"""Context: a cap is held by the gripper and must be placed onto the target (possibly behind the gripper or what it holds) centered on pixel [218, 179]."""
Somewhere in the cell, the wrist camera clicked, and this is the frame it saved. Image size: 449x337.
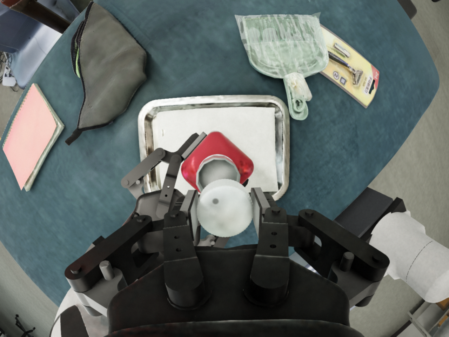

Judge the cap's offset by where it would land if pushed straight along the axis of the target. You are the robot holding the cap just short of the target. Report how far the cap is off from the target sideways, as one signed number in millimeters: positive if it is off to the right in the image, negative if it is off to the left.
+3.7 mm
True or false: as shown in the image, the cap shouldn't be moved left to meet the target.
False
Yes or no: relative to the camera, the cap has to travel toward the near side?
Yes
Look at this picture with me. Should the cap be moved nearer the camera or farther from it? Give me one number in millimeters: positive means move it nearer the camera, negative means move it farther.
+18.4 mm
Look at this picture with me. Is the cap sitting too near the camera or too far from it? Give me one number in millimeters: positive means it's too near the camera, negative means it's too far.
-18.4 mm
